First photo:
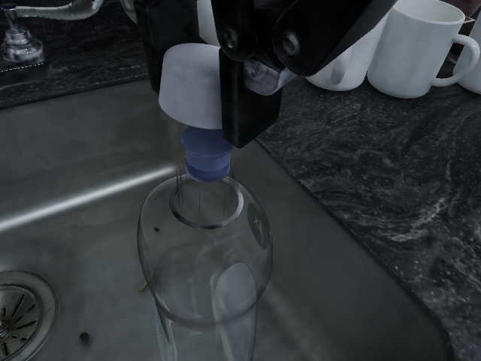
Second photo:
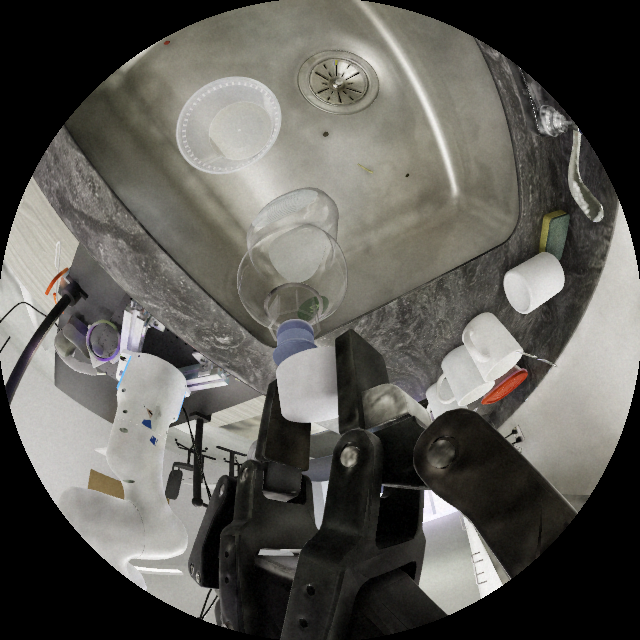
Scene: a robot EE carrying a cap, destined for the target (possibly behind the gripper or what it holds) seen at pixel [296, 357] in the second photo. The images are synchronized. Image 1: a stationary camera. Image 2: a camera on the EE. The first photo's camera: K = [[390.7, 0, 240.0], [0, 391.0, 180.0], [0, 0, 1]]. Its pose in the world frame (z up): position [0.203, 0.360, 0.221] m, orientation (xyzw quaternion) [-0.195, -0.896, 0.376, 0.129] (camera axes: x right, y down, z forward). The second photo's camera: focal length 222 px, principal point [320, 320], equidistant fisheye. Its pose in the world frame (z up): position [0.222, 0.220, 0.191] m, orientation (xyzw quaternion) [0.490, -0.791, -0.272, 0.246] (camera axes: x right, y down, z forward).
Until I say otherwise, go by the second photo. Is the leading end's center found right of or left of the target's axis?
right
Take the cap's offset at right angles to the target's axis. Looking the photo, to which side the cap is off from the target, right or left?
Right
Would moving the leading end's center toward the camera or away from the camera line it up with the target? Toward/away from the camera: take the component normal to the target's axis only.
away
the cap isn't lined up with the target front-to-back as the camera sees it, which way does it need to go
back, away from the camera
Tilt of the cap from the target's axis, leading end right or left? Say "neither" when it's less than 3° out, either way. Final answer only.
left
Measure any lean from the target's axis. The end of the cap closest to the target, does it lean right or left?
It leans left.
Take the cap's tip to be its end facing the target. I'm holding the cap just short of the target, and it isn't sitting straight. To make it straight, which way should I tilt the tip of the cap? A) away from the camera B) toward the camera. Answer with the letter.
A
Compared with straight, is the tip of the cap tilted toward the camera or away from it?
The tip is tilted 8° toward the camera.
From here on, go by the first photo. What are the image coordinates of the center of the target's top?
[208, 137]
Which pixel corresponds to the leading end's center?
[202, 105]
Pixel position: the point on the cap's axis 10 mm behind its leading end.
[206, 81]
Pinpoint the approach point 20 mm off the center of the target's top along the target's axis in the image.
[210, 89]
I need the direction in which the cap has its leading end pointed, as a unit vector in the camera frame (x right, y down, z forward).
[-0.21, 0.76, 0.61]
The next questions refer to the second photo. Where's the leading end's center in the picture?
[316, 369]
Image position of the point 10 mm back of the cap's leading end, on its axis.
[321, 392]
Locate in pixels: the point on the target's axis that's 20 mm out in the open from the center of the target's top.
[299, 398]
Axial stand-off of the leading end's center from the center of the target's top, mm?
9 mm
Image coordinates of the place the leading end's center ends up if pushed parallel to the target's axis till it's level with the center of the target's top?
[314, 352]
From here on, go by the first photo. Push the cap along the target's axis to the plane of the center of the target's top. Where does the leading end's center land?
[202, 125]
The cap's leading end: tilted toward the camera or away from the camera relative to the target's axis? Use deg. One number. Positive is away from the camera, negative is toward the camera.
-4
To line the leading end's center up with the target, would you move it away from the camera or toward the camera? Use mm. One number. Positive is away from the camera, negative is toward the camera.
-8
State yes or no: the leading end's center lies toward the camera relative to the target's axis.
no
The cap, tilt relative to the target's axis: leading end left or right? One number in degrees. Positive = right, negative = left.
-8
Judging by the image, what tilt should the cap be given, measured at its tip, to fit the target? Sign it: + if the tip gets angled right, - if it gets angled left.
8°
